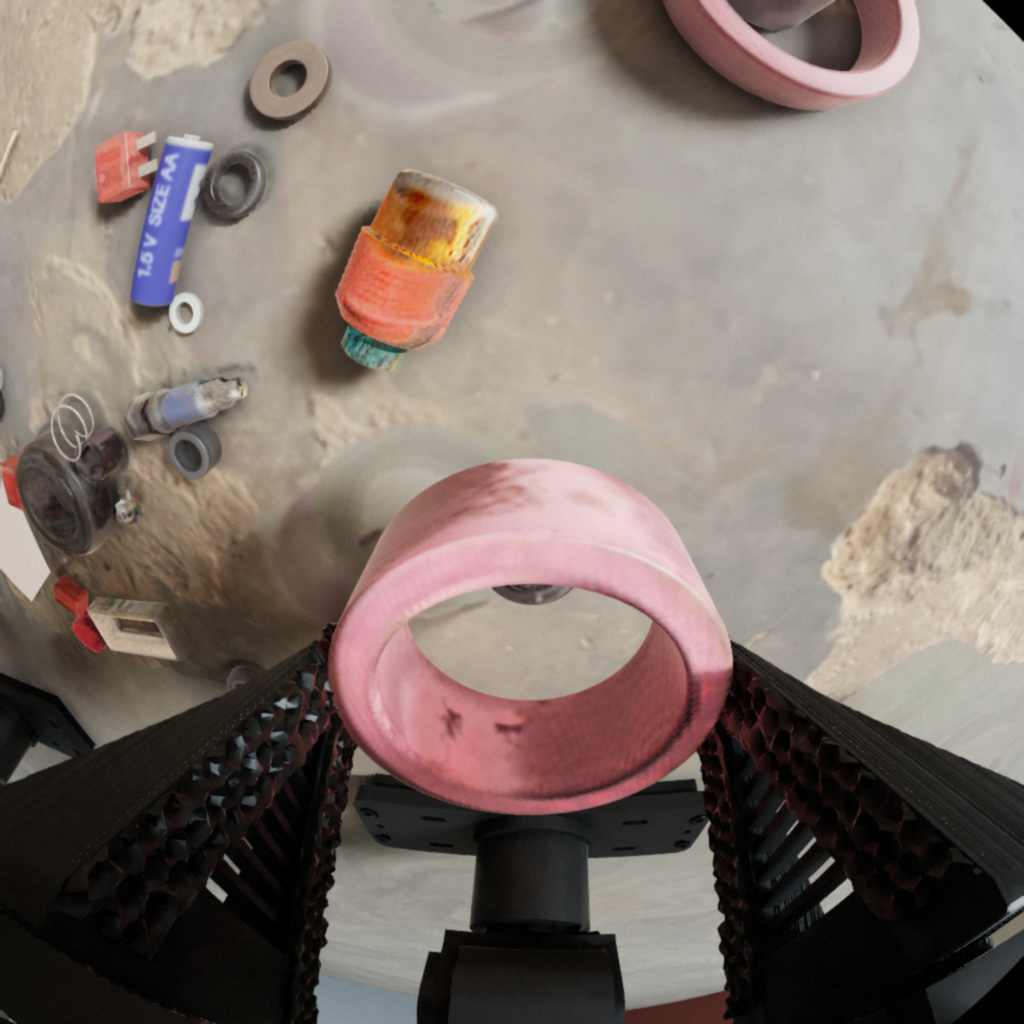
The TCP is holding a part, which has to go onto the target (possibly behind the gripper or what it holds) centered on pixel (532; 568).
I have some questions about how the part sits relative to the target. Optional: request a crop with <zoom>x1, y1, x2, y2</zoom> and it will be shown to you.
<zoom>270, 410, 770, 910</zoom>
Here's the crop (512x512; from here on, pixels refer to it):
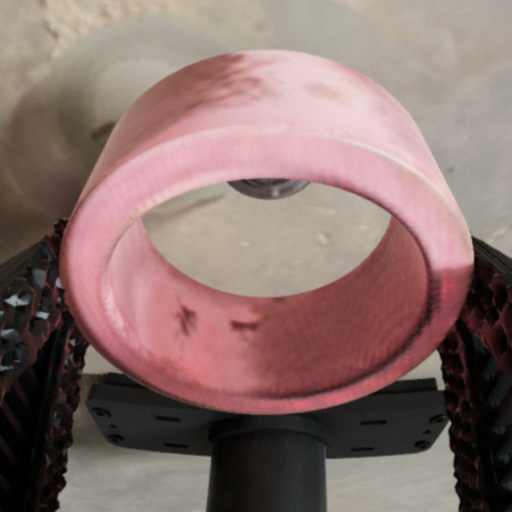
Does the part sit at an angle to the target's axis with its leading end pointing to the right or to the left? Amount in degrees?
1° left
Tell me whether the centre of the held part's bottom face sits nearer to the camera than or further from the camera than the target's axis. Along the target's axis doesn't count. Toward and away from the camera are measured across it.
Nearer
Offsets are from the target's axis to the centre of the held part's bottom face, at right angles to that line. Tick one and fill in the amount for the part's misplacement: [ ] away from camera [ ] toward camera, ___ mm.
Toward camera, 10 mm
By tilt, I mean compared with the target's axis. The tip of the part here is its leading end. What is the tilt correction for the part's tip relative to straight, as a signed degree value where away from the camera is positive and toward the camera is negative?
-4°
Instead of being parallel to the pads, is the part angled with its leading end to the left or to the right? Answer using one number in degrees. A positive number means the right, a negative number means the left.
0
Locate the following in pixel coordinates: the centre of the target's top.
(268, 161)
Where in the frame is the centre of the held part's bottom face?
(266, 207)
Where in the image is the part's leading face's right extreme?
(428, 206)
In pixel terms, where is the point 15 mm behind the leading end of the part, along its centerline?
(266, 256)
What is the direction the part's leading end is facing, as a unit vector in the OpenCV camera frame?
[0.03, -0.44, 0.90]
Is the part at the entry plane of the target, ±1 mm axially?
No
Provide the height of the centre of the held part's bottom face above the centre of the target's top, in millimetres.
30
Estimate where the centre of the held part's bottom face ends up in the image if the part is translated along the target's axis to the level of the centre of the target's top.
(268, 129)
